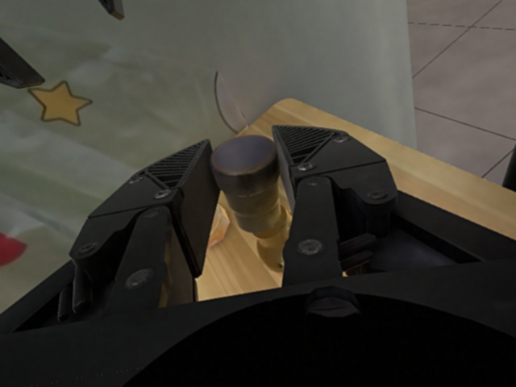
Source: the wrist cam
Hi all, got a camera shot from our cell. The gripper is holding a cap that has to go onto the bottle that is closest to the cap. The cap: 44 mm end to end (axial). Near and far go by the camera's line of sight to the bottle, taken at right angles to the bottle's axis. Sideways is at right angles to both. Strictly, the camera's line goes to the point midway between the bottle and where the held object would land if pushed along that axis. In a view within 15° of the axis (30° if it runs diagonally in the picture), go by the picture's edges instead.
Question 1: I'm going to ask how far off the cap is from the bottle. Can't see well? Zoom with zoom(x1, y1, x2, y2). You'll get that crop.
zoom(170, 130, 340, 300)
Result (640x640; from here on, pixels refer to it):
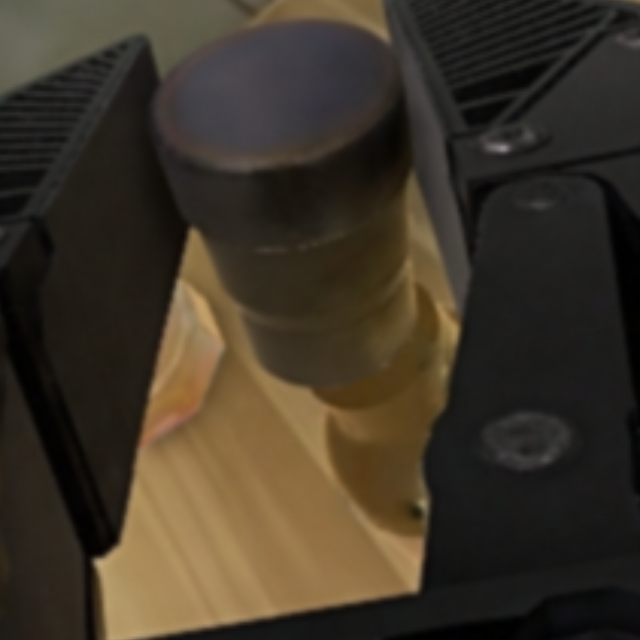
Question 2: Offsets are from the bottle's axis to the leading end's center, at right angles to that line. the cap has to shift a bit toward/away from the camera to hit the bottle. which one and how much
away, 1 mm
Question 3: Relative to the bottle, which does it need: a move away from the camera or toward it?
away
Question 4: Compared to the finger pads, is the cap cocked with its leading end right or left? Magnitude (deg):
right, 1 degree
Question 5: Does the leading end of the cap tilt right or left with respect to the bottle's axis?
left
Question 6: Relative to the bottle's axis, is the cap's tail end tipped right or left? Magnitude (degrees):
right, 19 degrees
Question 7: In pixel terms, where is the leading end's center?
(331, 322)
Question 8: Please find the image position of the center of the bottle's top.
(368, 340)
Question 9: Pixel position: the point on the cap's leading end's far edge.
(291, 275)
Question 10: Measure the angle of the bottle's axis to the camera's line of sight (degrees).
40 degrees
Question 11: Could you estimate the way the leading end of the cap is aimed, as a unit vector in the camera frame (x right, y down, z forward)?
[0.18, 0.72, 0.67]
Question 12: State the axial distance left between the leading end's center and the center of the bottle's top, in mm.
10 mm
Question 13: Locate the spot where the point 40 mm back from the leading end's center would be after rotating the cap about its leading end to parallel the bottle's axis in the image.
(189, 166)
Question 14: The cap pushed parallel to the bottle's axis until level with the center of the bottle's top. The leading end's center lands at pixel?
(360, 353)
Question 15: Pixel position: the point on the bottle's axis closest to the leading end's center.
(340, 308)
